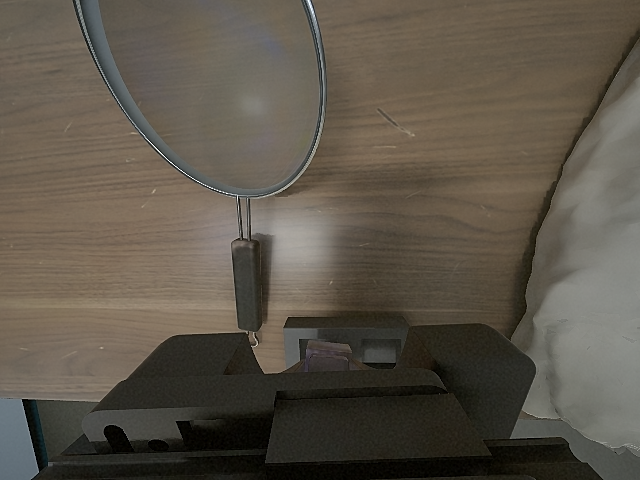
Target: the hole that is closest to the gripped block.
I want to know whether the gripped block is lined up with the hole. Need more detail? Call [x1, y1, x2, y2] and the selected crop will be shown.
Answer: [290, 290, 410, 410]
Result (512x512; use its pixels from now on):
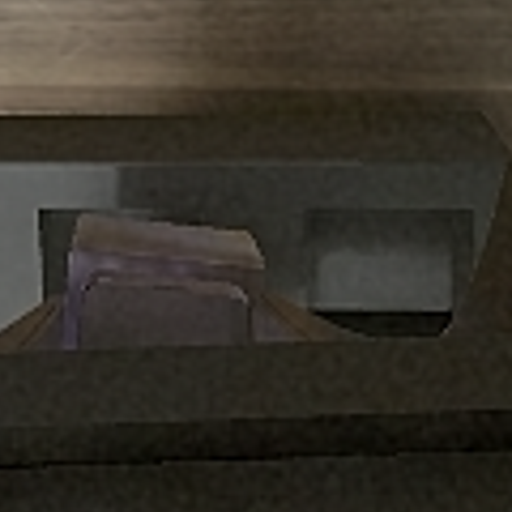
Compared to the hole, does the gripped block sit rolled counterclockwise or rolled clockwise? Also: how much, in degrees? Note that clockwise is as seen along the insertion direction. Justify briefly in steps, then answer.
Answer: Across its leading end, its midline runs from (69, 308) to (245, 328)
Matched to the hole, that would run from (69, 320) to (245, 316)
So it's rolled about 7° clockwise
Final answer: 7° clockwise
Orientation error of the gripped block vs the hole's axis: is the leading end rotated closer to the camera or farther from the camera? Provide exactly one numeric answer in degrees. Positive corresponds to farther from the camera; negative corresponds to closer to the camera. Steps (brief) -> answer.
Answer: If it were straight, the gripped block would be seen about 40° from end-on
It's seen about 20° from end-on
Its rear end leans 40 - 20 = 20° closer to the camera, so its leading end points farther from the camera
Final answer: 20
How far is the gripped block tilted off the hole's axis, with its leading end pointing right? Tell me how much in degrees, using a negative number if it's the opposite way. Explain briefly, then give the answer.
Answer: Leading end at (157, 318)
10 mm back along its center line: (158, 342)
If it were straight, that would be at (155, 363)
The difference has a component of 1.5 px right
At about 5.96 px/mm, that's 1.5 / 5.96 = 0.3 mm
Its rear end leans asin(0.3 / 10) = 2° that way, so its leading end points left
Final answer: -2
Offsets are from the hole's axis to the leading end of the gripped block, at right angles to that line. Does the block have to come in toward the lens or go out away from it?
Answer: out
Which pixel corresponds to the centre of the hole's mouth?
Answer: (122, 284)
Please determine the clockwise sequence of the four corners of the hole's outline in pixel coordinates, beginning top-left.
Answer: (37, 208), (201, 208), (206, 359), (46, 357)
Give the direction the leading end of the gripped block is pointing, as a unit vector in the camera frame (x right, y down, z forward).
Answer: [0.01, 0.22, 0.98]
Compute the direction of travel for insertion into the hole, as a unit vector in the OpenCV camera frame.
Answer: [0.06, -0.12, 0.99]
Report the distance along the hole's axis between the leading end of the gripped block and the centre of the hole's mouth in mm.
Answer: 19.6 mm
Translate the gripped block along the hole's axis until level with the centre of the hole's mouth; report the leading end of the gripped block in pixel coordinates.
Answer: (159, 245)
